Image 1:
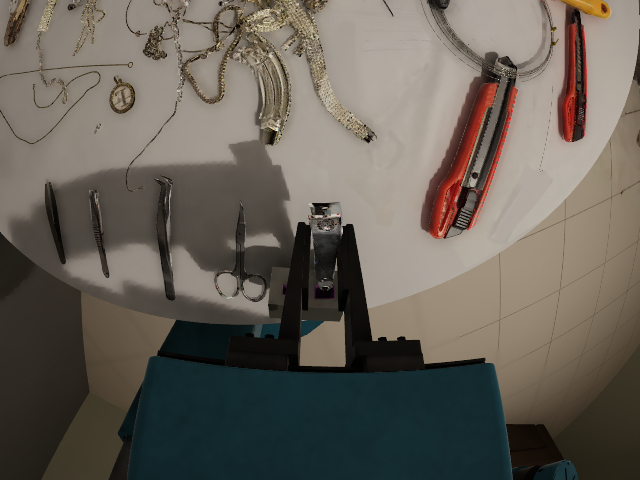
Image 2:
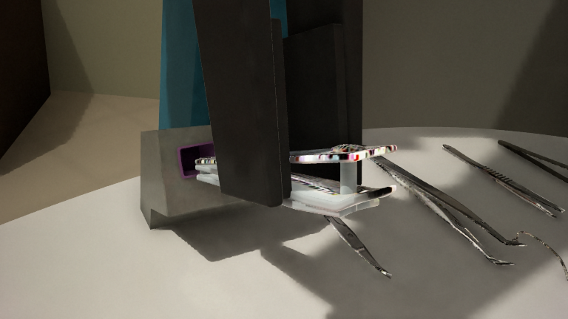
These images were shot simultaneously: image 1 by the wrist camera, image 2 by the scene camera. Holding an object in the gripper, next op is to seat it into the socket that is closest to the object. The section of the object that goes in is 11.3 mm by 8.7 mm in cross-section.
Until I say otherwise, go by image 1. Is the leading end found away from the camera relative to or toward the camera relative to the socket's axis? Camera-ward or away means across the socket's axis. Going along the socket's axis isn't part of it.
Away

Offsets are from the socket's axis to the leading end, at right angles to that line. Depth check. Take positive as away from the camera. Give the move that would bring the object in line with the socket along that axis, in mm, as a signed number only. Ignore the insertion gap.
-2.8

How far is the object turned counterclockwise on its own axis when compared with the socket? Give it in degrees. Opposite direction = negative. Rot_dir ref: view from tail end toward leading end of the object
-3

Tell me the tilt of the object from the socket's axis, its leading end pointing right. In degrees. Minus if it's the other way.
6

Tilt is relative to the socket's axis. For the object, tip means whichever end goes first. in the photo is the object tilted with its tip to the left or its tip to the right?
right
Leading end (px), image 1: [325, 286]
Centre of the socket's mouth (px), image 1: [324, 292]
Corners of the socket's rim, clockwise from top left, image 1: [315, 285], [333, 286], [334, 299], [315, 298]
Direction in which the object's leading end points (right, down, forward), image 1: [0.00, 0.64, 0.77]
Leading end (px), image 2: [202, 167]
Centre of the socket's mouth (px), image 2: [198, 159]
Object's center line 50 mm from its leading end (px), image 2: [291, 176]
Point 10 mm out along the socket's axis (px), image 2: [209, 160]
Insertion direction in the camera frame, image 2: [-0.54, -0.03, 0.84]
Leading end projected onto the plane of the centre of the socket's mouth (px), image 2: [199, 167]
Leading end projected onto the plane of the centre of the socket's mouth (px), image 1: [324, 288]
